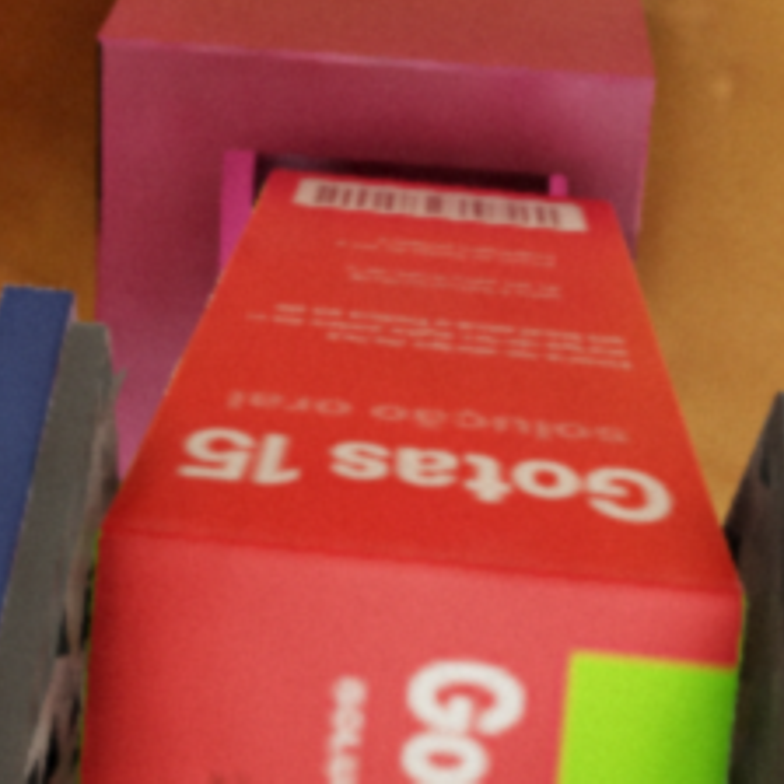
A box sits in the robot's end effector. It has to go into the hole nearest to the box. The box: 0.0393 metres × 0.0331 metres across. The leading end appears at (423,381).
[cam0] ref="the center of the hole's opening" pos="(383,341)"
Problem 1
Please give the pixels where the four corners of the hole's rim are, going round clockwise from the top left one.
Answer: (223,149), (568,175), (534,522), (212,495)

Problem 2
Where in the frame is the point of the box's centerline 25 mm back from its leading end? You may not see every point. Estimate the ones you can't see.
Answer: (416,477)

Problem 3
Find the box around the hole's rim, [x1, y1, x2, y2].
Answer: [212, 149, 568, 522]

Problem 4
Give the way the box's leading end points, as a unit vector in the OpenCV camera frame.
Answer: [0.03, -0.09, 1.00]

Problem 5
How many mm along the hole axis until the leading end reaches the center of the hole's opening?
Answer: 7.4 mm

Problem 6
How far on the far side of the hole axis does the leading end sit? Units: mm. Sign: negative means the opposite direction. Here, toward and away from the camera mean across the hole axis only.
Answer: -0.5

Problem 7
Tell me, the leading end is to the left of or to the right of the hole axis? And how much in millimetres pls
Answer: 4.2 mm right

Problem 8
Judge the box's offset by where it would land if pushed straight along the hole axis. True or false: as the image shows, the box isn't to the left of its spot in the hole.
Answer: True

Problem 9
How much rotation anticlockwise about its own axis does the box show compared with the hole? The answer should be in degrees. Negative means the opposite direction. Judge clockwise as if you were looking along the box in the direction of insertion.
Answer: -1

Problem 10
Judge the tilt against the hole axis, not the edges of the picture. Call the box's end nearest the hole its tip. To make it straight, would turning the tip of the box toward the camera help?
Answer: Yes

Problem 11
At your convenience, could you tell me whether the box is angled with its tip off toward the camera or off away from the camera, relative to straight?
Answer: Away

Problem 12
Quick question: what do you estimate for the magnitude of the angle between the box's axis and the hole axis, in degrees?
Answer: 14
